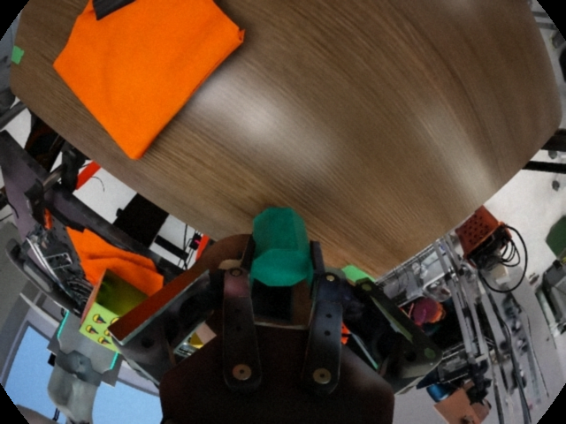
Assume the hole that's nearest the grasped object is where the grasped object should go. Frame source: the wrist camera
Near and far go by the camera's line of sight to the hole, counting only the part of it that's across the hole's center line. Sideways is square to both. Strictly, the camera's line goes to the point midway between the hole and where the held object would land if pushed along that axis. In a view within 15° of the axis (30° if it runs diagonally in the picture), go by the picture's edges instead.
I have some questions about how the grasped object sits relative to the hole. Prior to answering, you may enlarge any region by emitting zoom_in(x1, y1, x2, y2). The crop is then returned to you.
zoom_in(170, 200, 350, 380)
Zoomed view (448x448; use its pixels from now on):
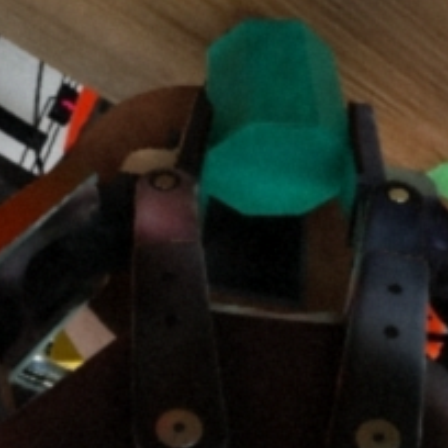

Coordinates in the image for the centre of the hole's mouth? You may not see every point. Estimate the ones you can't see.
(233, 215)

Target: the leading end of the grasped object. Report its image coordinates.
(268, 159)

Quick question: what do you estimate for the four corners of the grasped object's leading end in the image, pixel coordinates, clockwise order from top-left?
(236, 110), (292, 111), (305, 215), (239, 215)

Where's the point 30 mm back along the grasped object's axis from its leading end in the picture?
(277, 87)

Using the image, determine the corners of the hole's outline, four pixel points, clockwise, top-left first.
(176, 135), (303, 171), (298, 301), (146, 267)

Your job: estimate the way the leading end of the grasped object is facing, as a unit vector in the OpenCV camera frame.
[-0.10, 0.79, 0.60]

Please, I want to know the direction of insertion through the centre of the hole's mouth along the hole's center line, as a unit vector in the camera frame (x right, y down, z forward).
[-0.35, 0.71, 0.60]

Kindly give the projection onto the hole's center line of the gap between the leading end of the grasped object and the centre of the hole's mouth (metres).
0.0041 m

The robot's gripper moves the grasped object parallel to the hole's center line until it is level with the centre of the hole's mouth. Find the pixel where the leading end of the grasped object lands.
(263, 166)

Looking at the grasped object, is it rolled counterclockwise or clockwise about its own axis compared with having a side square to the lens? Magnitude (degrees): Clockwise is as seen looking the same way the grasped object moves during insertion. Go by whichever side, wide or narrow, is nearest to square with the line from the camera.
Counterclockwise, 9.0 deg

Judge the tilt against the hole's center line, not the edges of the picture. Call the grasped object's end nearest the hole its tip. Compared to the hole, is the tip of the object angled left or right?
Right.

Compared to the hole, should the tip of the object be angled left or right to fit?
Left.

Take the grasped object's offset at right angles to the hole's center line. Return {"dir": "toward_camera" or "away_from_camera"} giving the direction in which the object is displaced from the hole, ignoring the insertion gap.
{"dir": "away_from_camera"}

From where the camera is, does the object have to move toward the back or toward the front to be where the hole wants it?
front

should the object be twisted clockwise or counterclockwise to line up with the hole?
clockwise

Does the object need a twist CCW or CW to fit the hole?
It needs a 6.8° twist CW.

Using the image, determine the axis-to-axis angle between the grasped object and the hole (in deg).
15.4 deg
